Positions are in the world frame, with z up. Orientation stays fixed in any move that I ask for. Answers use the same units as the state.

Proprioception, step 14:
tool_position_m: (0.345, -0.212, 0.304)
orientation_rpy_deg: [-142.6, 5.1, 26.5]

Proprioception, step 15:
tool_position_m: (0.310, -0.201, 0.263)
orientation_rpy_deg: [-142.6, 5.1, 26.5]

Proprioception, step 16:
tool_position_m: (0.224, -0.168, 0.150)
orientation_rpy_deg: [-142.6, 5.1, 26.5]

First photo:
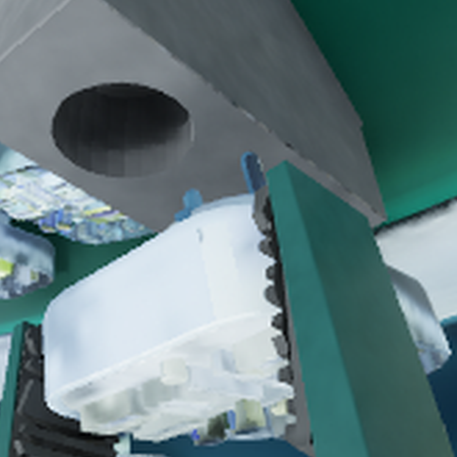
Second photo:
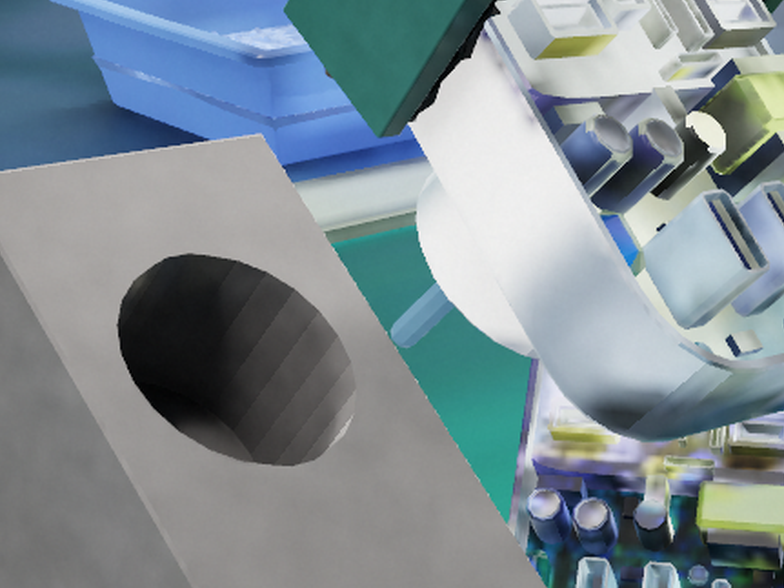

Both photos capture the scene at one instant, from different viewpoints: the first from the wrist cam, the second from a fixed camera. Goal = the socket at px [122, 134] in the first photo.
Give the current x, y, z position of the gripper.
(0.224, -0.168, 0.150)
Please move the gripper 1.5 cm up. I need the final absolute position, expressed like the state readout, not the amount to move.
(0.224, -0.168, 0.165)
